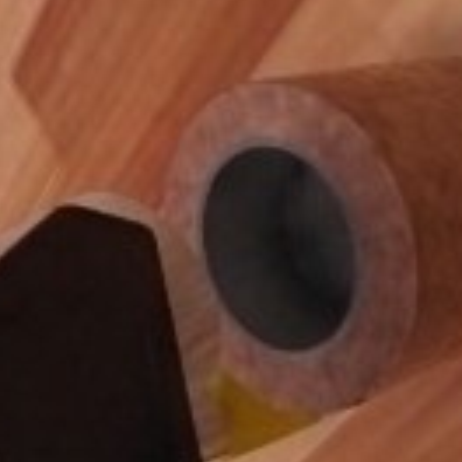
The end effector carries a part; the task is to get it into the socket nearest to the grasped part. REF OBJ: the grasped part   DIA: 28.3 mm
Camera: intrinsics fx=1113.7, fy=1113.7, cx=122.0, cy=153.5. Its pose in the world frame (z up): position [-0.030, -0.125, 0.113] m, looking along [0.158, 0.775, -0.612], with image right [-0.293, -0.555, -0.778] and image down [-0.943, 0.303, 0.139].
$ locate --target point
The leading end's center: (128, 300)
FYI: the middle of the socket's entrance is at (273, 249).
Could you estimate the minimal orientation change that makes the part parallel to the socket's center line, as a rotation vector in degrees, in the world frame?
[-7, 12, 0]
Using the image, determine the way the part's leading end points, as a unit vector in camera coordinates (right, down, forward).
[0.62, -0.30, 0.72]
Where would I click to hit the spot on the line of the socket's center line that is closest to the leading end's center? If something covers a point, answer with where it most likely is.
(110, 294)
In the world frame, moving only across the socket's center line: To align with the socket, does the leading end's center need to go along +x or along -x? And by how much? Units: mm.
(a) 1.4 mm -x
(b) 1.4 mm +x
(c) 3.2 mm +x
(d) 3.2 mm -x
b
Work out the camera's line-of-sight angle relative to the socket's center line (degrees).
46 degrees
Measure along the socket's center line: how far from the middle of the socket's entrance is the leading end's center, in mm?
29.6 mm
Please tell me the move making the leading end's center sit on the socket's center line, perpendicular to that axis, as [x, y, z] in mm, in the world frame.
[1.4, 3.3, 0.0]
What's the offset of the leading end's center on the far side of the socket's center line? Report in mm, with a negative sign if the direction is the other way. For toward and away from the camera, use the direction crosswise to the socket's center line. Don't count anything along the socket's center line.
-3.3
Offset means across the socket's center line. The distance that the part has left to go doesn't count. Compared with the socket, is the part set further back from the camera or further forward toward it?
Further forward
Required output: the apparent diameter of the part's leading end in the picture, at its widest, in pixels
231 px
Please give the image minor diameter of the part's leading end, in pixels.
156 px
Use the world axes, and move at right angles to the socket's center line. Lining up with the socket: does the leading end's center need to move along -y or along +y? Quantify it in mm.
+y, 3.3 mm
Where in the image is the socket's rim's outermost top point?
(244, 149)
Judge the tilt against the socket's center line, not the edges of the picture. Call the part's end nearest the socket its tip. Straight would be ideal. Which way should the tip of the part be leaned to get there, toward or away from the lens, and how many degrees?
Toward the lens, 8°
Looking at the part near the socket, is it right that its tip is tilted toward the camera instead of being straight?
No
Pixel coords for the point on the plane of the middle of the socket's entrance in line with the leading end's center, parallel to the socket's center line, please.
(292, 253)
